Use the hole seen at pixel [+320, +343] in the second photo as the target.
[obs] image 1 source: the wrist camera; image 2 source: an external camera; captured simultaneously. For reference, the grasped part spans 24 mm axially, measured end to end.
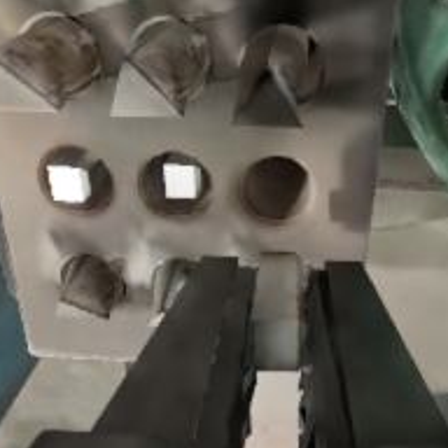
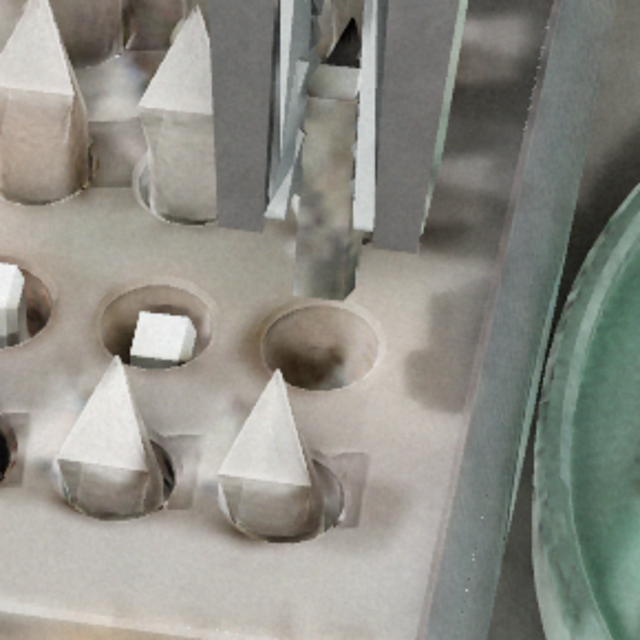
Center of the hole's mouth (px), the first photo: (276, 190)
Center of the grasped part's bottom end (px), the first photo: (281, 271)
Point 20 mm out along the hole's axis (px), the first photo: (269, 251)
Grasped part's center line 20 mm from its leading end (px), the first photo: (279, 331)
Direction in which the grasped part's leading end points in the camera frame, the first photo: [0.02, -0.26, 0.97]
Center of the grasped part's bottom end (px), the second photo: (326, 282)
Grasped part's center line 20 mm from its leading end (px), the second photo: (338, 114)
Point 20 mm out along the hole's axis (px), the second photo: (320, 208)
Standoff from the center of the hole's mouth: 15.8 mm
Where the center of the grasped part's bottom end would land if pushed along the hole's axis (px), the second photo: (326, 387)
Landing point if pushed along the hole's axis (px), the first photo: (285, 221)
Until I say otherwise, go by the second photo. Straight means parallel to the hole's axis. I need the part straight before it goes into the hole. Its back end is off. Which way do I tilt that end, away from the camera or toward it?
Toward the camera.
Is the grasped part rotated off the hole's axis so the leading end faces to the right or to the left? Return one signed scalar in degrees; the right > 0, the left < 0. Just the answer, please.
-3
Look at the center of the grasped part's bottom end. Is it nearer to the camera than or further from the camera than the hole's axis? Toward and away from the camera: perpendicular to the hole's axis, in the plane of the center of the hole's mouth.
Nearer
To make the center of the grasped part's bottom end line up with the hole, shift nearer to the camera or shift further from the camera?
Further
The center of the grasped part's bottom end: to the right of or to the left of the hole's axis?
Right
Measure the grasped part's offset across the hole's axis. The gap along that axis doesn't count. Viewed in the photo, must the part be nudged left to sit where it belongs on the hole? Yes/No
Yes
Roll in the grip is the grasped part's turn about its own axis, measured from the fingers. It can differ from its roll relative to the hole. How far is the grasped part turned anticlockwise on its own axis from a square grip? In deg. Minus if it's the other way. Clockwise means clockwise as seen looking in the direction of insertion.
2
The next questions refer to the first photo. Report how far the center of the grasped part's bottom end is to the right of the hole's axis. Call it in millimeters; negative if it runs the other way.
1.9
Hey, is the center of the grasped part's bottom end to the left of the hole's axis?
No
